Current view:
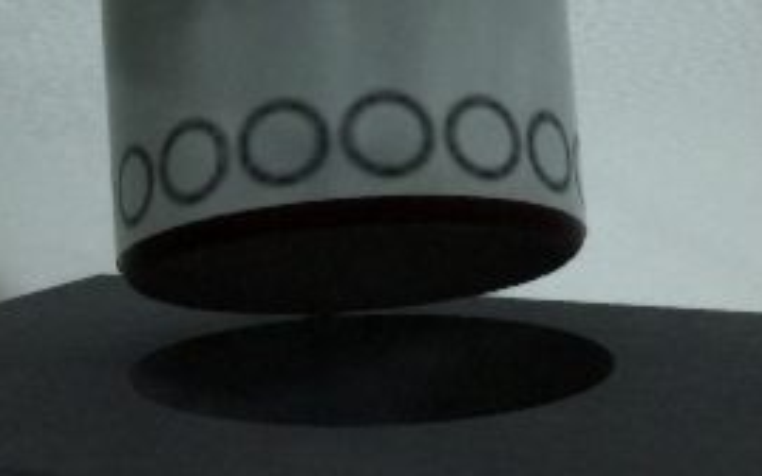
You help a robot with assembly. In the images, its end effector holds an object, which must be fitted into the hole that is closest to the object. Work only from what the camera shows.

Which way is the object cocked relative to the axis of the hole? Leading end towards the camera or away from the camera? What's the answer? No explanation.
towards
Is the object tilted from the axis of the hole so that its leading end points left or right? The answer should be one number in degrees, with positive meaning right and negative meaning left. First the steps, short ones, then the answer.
Leading end at (354, 275)
20 mm back along its center line: (340, 87)
If it were straight, that would be at (347, 76)
The difference has a component of 8.1 px left
At about 9.77 px/mm, that's 8.1 / 9.77 = 0.8 mm
Its tail end leans asin(0.8 / 20) = 2° that way, so its leading end points right
Answer: 2
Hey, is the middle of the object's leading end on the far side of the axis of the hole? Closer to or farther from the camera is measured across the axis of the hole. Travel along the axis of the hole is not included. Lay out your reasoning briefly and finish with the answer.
Leading end at (354, 275), hole at (371, 361)
Gap along the axis ≈ 8.7 mm
Pushed straight in, it lands at (357, 357)
Its miss has a component of 5.0 px away from the camera
Scale that way ≈ 2.15 px/mm
Offset = 5.0 / 2.15 = 2.3 mm
Answer: yes
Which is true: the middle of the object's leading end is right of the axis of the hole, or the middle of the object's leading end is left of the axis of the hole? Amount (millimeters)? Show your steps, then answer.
Leading end at (354, 275), hole at (371, 361)
Gap along the axis ≈ 8.7 mm
Pushed straight in, it lands at (357, 357)
Its miss has a component of 14.4 px left
Scale that way ≈ 9.55 px/mm
Offset = 14.4 / 9.55 = 1.5 mm
Answer: 1.5 mm left
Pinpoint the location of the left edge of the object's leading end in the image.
(124, 291)
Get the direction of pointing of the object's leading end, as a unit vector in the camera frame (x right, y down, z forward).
[0.07, 0.99, -0.08]
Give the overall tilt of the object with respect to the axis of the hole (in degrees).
21
